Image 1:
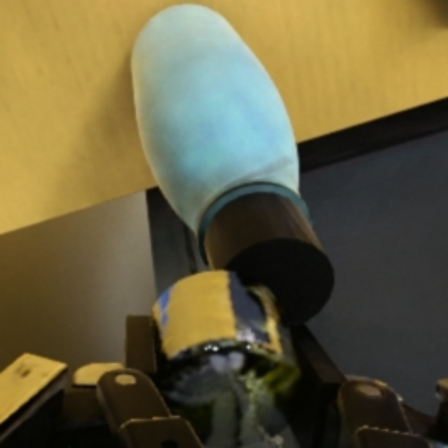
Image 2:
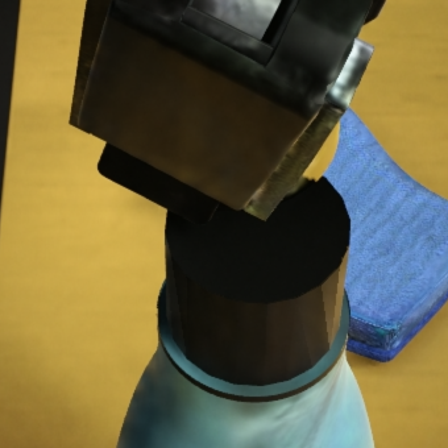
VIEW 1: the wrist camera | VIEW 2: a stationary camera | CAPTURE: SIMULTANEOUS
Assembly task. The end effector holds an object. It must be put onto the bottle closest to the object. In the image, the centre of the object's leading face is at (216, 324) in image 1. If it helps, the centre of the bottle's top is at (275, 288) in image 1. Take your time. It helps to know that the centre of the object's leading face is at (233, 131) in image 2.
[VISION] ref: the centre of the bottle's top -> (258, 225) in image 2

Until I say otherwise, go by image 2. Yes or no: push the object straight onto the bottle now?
No. Swing the object's rear end 4° toward the camera, pivoting on its leading end. Move the object 5 mm right and 19 mm toward the camera. Then guide it straight on.
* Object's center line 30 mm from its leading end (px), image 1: (226, 403)
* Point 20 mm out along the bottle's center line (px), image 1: (293, 334)
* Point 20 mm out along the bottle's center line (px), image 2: (261, 157)
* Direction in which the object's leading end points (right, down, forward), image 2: [0.00, 0.63, 0.78]
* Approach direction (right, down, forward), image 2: [-0.01, 0.57, 0.82]
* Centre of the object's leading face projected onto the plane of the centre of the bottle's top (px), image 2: (233, 142)
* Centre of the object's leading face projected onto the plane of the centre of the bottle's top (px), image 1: (214, 317)
